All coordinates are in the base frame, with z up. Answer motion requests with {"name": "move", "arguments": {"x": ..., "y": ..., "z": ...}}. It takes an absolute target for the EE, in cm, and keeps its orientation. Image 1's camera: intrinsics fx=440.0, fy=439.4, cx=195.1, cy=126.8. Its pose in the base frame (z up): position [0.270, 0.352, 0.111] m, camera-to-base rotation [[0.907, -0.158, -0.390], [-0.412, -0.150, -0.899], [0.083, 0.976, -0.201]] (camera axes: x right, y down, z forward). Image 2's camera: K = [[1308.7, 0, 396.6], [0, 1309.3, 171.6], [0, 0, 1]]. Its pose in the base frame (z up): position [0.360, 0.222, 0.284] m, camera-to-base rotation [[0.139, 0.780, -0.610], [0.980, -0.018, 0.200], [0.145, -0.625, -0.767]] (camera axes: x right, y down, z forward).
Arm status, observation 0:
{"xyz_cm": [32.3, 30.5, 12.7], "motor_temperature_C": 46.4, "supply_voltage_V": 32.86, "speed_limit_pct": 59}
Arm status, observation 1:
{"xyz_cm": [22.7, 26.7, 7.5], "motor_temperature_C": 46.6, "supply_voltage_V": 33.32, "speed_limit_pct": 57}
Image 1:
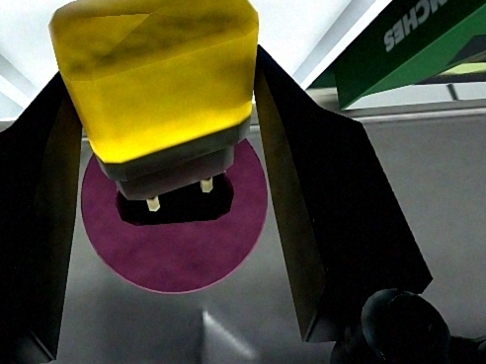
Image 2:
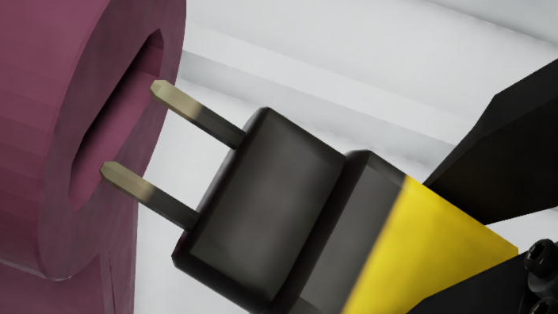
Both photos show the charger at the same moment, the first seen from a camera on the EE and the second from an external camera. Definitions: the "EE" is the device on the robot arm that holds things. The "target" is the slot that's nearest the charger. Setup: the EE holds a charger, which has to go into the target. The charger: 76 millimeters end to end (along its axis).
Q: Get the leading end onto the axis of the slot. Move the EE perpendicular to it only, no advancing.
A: {"name": "move", "arguments": {"x": 22.5, "y": 26.8, "z": 7.4}}
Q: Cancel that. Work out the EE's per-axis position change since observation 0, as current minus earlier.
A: [-9.6, -3.8, -5.2]
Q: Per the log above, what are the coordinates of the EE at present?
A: [22.7, 26.7, 7.5]
